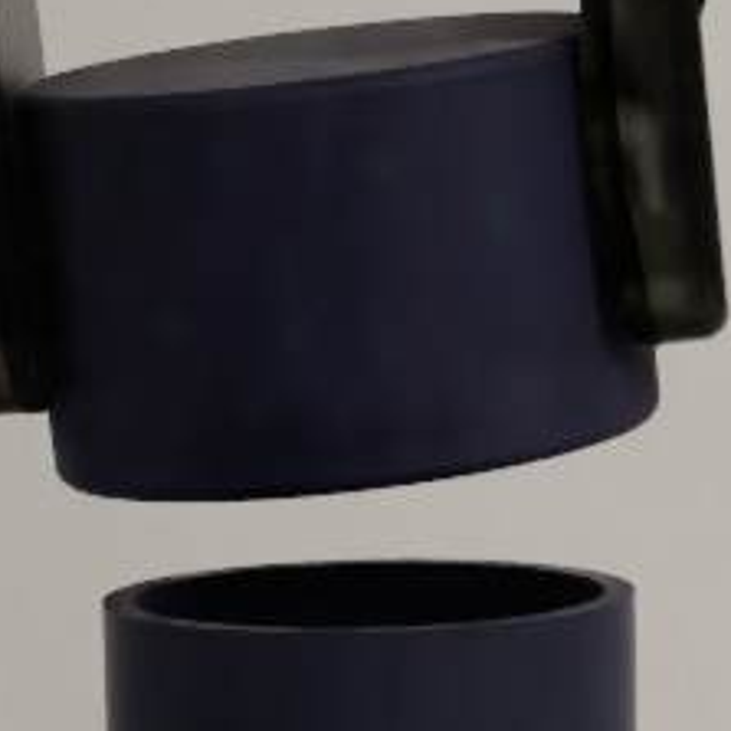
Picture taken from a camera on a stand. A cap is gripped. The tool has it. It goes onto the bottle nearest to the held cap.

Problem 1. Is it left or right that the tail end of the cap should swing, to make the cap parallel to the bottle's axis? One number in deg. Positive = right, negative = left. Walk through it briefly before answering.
Bottom at (358, 446)
20 mm back along its center line: (325, 160)
If it were straight, that would be at (352, 157)
The difference has a component of 26.7 px left
At about 14.49 px/mm, that's 26.7 / 14.49 = 1.8 mm
Its tail end leans asin(1.8 / 20) = 5° that way, so its bottom points right
So: 5
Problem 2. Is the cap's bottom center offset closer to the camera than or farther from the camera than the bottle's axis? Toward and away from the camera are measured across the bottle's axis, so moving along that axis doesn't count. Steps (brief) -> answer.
Bottom at (358, 446), bottle at (368, 593)
Gap along the axis ≈ 9.0 mm
Pushed straight on, it lands at (361, 574)
Its miss has a component of 19.8 px farther from the camera
Scale that way ≈ 1.92 px/mm
Offset = 19.8 / 1.92 = 10.3 mm
So: farther
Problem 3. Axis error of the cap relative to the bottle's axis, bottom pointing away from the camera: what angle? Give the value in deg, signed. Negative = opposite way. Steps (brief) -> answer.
If it were straight, the cap would be seen about 84° from end-on
It's seen about 81° from end-on
Its tail end leans 84 - 81 = 3° closer to the camera, so its bottom points farther from the camera
So: 3
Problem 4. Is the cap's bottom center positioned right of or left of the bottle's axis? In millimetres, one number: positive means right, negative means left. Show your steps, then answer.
Bottom at (358, 446), bottle at (368, 593)
Gap along the axis ≈ 9.0 mm
Pushed straight on, it lands at (361, 574)
Its miss has a component of 6.1 px left
Scale that way ≈ 14.47 px/mm
Offset = 6.1 / 14.47 = 0.4 mm
So: -0.4
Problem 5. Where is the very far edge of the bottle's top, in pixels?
(367, 559)
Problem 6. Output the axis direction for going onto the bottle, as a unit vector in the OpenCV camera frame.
[0.03, 0.98, 0.19]
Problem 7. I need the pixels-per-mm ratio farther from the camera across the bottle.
2.0
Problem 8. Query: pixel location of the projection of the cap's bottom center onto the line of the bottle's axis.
(365, 463)
